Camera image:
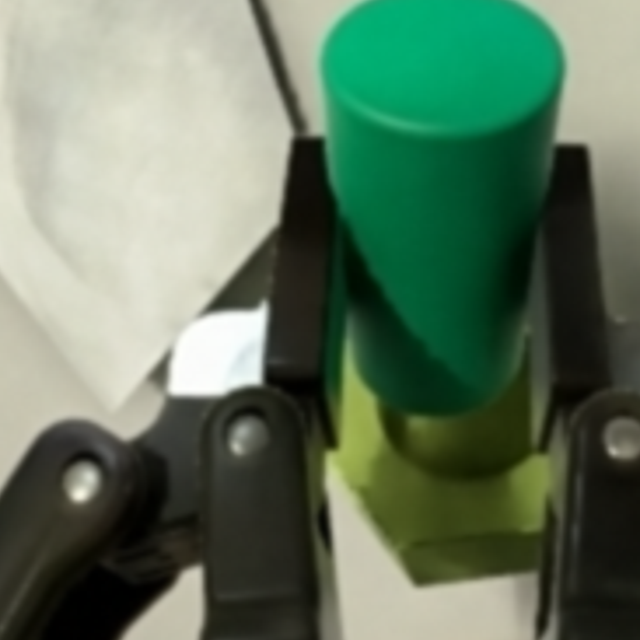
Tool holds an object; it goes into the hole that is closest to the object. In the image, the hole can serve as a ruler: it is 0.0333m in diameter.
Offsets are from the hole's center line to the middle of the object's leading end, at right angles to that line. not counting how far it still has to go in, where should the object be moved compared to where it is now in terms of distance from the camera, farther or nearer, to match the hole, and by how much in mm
nearer, 2.2 mm
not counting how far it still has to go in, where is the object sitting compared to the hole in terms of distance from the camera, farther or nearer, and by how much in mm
farther, 2.2 mm
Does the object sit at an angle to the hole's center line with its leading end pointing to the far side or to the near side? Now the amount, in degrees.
4° to the near side
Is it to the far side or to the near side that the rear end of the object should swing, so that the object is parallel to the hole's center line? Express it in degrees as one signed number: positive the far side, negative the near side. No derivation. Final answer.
-4
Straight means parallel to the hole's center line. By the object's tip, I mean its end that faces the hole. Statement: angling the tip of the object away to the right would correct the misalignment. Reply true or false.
true
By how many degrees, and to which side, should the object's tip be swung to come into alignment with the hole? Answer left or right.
6 degrees, right
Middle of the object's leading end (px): [435, 345]
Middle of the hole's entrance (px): [467, 394]
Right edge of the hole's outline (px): [558, 378]
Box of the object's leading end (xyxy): [349, 277, 522, 421]
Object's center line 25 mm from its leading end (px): [437, 249]
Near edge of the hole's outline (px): [482, 479]
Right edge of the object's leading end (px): [520, 336]
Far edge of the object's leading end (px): [424, 277]
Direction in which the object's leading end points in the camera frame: [-0.09, 0.62, 0.78]
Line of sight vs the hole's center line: 26°
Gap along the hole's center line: 15.4 mm
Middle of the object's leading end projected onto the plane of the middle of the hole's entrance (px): [443, 386]
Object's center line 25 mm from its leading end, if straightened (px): [420, 260]
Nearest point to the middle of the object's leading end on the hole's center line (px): [461, 353]
